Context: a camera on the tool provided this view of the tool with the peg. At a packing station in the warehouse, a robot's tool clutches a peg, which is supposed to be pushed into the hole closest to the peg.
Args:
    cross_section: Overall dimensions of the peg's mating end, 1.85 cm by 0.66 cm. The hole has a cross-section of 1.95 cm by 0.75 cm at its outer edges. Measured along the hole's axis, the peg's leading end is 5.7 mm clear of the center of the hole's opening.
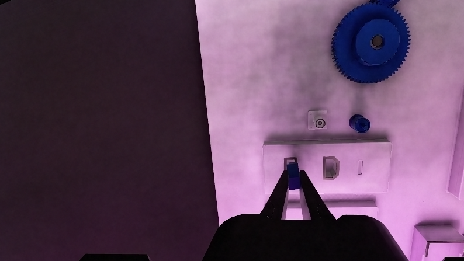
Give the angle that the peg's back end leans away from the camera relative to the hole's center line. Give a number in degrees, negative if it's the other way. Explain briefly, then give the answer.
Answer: If it were straight, the peg would be seen about 27° from end-on
It's seen about 19° from end-on
Its back end leans 27 - 19 = 8° toward the camera, so its leading end points away from the camera
Answer: -8
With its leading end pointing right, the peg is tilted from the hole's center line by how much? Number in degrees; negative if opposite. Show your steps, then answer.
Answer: Leading end at (293, 172)
20 mm back along its center line: (294, 180)
If it were straight, that would be at (294, 183)
The difference has a component of 0.2 px right
At about 1.26 px/mm, that's 0.2 / 1.26 = 0.2 mm
Its back end leans asin(0.2 / 20) = 1° that way, so its leading end points left
Answer: -1
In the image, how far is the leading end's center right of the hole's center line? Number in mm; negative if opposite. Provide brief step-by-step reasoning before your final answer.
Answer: Leading end at (293, 172), hole at (290, 169)
Gap along the axis ≈ 5.7 mm
Pushed straight in, it lands at (293, 169)
Its miss has a component of 2.4 px right
Scale that way ≈ 1.08 px/mm
Offset = 2.4 / 1.08 = 2.2 mm
Answer: 2.2
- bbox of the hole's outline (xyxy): [286, 159, 294, 179]
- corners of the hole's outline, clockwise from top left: (286, 159), (294, 159), (294, 179), (286, 179)
